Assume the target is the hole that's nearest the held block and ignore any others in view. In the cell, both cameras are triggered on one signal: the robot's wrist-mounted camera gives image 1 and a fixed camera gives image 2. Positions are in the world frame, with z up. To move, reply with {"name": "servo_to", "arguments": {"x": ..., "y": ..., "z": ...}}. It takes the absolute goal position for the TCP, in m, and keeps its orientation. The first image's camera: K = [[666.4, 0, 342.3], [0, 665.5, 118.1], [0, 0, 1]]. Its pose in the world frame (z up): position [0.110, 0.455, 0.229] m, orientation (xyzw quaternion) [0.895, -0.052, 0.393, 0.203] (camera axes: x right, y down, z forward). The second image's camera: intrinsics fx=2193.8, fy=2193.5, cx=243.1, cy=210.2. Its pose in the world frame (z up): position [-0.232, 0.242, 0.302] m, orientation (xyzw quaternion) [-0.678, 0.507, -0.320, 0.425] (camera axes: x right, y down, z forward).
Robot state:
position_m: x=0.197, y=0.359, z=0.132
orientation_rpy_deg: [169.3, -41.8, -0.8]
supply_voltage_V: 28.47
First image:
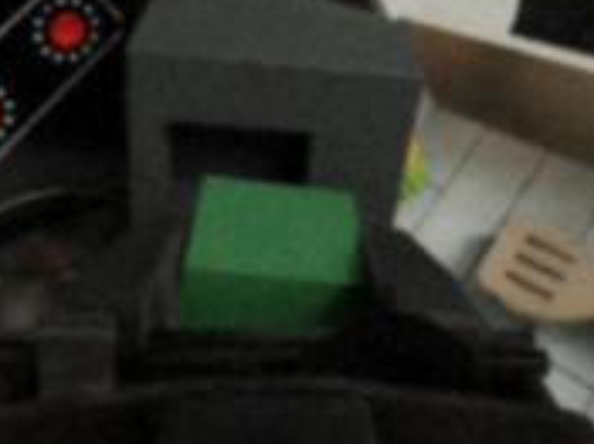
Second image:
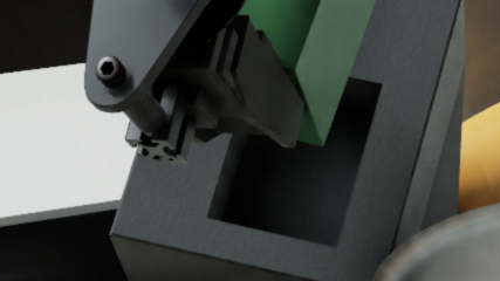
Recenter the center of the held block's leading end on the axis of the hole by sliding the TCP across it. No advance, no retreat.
{"name": "servo_to", "arguments": {"x": 0.189, "y": 0.359, "z": 0.125}}
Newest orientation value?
[169.3, -41.8, -0.8]
